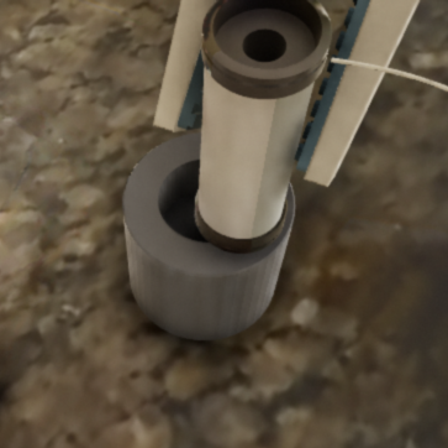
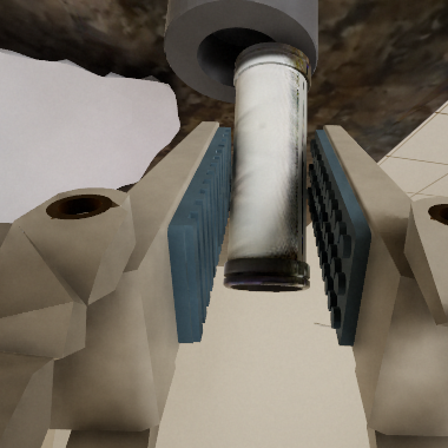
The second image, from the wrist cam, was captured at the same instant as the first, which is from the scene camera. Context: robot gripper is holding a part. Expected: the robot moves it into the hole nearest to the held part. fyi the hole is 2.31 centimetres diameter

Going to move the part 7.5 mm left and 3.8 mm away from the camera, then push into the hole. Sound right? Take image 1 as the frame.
Not yet. Swing the part's rear end 2° away from the camera, pivoting on its leading end. Then make that move, and push it straight in.
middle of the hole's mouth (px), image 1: (208, 199)
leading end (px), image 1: (239, 215)
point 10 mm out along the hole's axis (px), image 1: (210, 174)
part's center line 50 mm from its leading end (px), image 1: (262, 65)
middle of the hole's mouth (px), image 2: (241, 61)
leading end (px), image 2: (272, 67)
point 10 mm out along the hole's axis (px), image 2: (239, 94)
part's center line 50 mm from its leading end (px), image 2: (268, 252)
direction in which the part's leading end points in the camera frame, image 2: [0.02, -0.97, 0.23]
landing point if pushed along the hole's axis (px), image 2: (272, 66)
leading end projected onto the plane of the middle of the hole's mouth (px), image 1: (239, 216)
